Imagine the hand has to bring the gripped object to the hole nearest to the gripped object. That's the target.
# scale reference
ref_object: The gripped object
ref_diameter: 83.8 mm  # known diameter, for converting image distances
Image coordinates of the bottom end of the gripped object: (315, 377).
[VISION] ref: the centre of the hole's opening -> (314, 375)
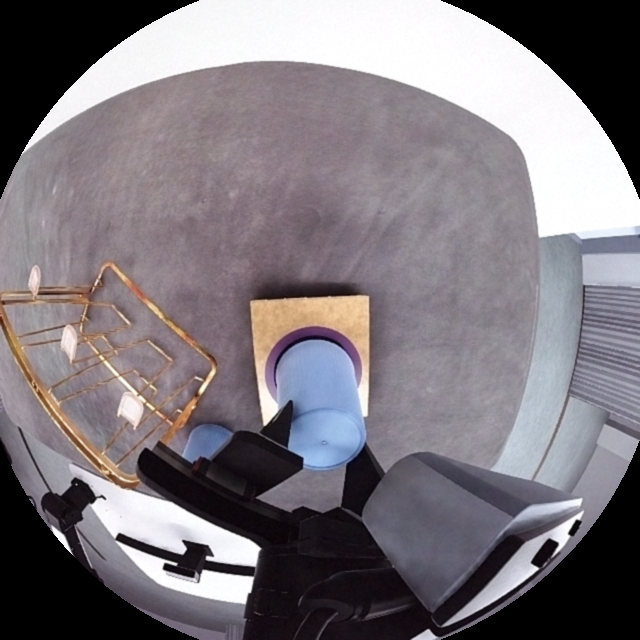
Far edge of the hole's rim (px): (325, 408)
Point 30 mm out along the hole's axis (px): (317, 385)
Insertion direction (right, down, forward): [-0.13, -0.12, 0.98]
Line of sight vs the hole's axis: 21.0 degrees
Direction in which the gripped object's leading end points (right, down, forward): [-0.07, -0.19, 0.98]
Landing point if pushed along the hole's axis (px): (315, 375)

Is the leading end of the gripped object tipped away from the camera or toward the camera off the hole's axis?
Toward

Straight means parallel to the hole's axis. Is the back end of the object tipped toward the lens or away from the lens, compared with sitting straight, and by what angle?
Away from the lens, 3.0°

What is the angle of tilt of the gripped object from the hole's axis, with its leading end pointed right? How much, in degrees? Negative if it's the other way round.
4.2

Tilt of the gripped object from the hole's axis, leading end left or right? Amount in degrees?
Right, 4.2 degrees

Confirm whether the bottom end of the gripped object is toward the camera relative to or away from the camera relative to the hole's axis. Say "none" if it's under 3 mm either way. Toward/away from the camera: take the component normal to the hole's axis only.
none
